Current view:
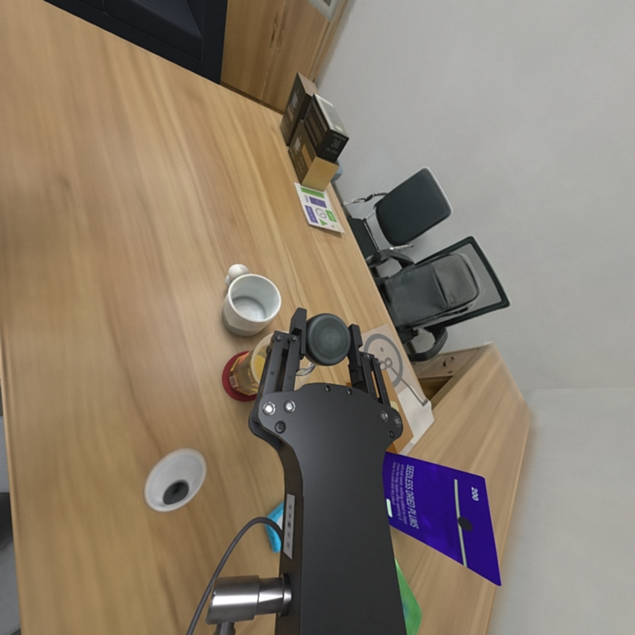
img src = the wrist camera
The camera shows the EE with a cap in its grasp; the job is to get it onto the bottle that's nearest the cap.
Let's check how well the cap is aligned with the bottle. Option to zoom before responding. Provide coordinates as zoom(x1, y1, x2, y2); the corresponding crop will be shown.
zoom(260, 310, 370, 420)
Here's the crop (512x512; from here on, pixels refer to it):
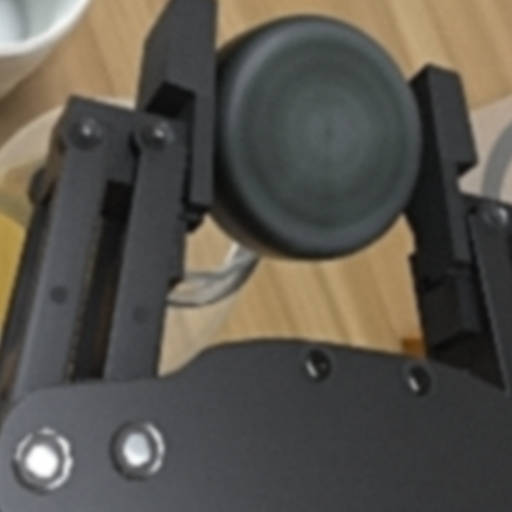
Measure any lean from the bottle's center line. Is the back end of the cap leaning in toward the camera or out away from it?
toward
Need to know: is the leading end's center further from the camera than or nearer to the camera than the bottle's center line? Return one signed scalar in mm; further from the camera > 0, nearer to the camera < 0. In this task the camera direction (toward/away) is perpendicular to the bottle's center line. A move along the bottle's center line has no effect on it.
-0.8
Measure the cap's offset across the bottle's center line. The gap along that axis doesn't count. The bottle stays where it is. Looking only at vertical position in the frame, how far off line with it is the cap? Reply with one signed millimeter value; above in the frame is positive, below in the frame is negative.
+2.9 mm
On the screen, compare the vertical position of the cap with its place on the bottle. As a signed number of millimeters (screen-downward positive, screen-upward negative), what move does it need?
+2.9 mm
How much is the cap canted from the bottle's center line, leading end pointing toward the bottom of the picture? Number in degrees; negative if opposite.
-6
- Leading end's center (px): x=292, y=139
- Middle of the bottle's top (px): x=204, y=193
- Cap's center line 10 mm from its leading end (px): x=320, y=133
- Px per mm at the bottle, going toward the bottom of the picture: 4.8
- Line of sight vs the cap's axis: 28°
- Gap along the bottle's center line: 37.2 mm
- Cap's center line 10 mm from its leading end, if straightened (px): x=324, y=125
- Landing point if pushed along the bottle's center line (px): x=196, y=181
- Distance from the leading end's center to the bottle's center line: 3.0 mm
